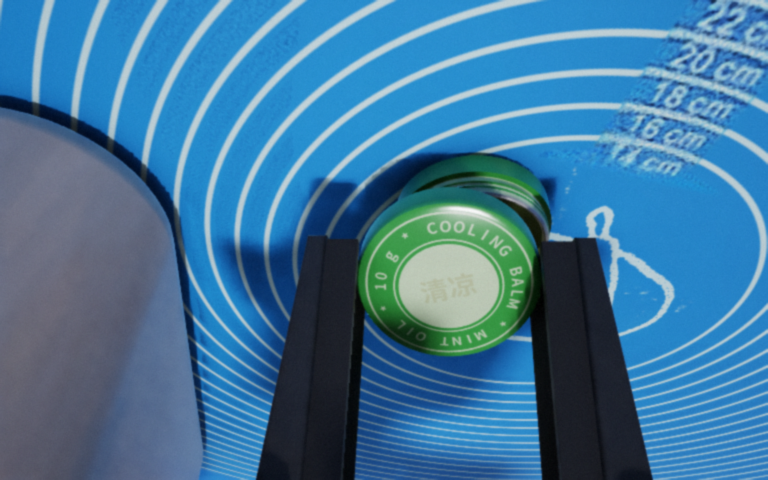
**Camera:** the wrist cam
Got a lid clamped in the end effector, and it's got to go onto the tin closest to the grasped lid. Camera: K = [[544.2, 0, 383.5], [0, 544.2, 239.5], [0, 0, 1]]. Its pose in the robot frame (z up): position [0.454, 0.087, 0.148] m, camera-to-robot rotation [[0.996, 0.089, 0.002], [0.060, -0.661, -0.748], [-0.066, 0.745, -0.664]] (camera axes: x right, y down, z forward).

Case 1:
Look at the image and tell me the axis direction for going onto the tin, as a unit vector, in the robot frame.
[0.00, 0.00, -1.00]
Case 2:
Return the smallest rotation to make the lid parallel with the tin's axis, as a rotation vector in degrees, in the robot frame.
[20, 2, 0]
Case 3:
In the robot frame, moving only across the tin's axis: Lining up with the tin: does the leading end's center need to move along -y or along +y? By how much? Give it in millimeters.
-y, 3 mm
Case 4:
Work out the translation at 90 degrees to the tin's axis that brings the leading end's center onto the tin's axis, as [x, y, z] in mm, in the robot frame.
[7.6, -2.6, 0.0]
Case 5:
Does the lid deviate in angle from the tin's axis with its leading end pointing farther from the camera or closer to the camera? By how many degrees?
Farther, 20°
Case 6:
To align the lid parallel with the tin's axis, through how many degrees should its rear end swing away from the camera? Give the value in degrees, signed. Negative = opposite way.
20
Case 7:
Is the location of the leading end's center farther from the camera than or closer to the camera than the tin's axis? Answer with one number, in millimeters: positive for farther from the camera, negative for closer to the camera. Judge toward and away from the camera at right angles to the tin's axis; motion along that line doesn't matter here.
-4
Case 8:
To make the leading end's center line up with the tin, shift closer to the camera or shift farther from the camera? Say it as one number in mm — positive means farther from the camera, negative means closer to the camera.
4
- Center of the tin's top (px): [472, 246]
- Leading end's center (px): [447, 268]
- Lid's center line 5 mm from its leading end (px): [447, 279]
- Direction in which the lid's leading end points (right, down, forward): [0.08, -0.47, 0.88]
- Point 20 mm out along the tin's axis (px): [476, 305]
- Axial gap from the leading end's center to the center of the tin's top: 11 mm
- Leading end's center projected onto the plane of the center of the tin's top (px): [447, 237]
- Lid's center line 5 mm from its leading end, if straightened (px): [447, 284]
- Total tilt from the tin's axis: 20°
